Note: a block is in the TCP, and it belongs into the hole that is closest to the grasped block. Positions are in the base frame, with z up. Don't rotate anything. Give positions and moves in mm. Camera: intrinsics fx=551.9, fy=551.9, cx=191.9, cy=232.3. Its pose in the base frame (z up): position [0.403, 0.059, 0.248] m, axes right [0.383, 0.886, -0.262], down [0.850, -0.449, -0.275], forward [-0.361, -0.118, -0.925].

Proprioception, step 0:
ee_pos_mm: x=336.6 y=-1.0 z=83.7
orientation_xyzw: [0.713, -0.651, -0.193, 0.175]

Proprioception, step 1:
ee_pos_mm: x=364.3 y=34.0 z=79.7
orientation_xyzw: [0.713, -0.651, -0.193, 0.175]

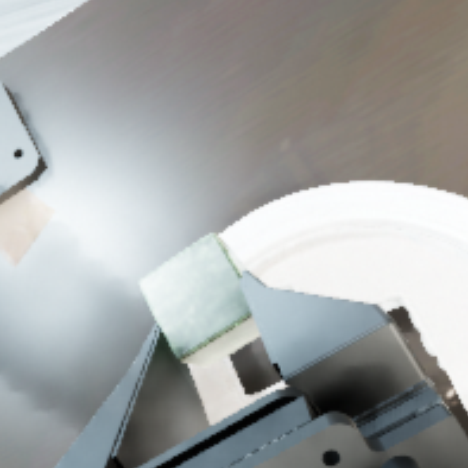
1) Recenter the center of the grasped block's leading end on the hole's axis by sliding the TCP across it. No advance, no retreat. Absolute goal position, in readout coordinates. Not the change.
x=374.3 y=41.0 z=79.7
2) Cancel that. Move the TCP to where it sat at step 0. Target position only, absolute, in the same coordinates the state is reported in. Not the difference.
x=336.6 y=-1.0 z=83.7
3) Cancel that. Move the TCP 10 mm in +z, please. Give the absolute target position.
x=364.3 y=34.0 z=89.7
